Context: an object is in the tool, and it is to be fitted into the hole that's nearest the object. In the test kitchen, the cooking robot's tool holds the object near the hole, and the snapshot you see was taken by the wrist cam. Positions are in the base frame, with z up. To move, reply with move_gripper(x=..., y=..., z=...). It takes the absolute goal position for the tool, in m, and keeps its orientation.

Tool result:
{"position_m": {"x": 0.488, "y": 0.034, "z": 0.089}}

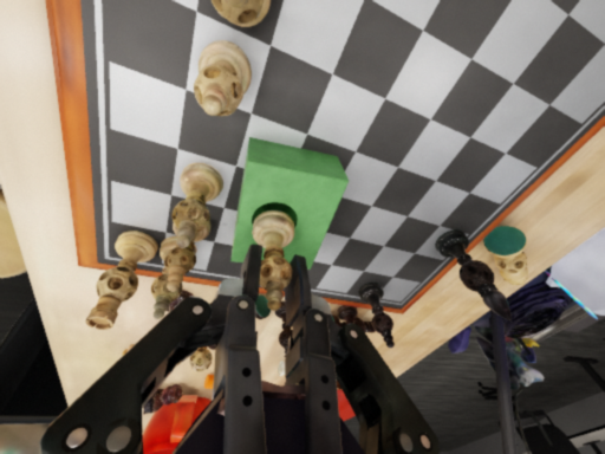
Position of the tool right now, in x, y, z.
{"x": 0.488, "y": 0.034, "z": 0.089}
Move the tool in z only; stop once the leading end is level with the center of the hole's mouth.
move_gripper(x=0.488, y=0.034, z=0.089)
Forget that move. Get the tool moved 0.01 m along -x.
move_gripper(x=0.478, y=0.034, z=0.089)
